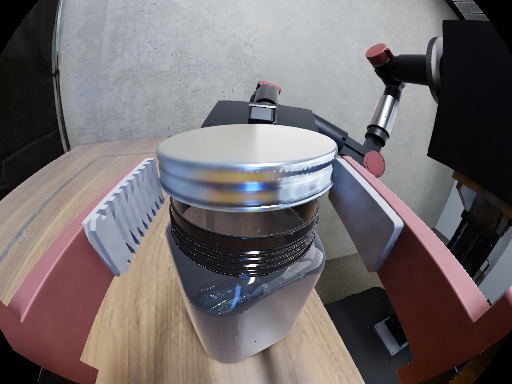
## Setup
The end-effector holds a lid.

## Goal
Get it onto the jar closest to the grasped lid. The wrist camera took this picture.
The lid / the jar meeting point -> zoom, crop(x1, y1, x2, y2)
crop(60, 40, 360, 340)
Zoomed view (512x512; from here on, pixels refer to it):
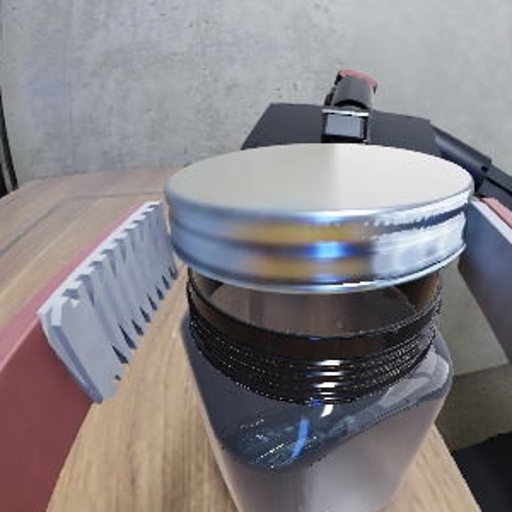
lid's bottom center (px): [319, 217]
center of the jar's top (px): [316, 254]
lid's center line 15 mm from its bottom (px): [319, 165]
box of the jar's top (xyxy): [186, 211, 442, 339]
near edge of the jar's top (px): [310, 339]
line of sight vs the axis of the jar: 63°
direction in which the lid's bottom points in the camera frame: [0.00, 0.89, 0.46]
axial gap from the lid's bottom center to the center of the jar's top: 11.8 mm
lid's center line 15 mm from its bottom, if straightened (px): [323, 165]
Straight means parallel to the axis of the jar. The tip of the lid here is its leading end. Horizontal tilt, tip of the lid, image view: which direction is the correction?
Left
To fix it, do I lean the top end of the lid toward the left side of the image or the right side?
Right side
